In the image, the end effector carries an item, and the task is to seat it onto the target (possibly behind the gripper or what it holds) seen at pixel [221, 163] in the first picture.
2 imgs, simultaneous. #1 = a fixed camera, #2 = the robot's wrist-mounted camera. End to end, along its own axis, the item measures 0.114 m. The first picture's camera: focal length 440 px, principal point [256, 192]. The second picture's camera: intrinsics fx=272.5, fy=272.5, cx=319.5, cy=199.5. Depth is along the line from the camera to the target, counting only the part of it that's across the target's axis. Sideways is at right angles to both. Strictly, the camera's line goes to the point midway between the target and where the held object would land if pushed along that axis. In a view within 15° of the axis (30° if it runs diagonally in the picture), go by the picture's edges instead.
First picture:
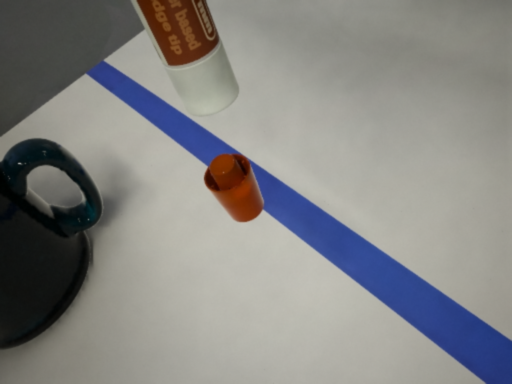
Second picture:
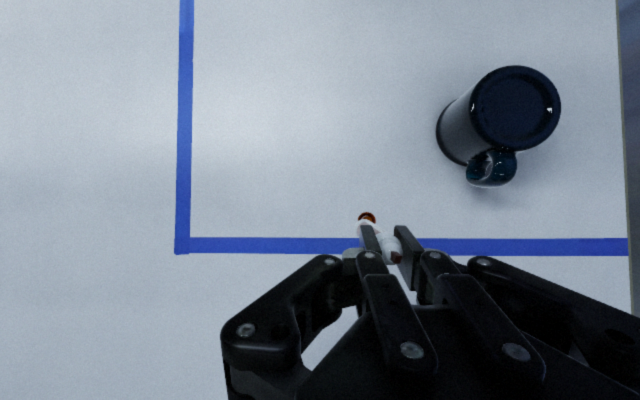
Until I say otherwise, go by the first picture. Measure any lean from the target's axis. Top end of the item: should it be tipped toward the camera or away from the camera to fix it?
toward
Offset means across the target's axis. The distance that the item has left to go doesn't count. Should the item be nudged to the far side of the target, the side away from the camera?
Yes
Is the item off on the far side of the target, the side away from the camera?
No
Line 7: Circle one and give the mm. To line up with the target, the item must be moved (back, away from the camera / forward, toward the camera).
Back, away from the camera, 4 mm
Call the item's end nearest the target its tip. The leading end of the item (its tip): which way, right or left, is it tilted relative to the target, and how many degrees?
Left, 2.4°
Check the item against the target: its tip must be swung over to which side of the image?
Right
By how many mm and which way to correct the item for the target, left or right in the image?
7 mm left
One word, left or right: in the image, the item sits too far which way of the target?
right
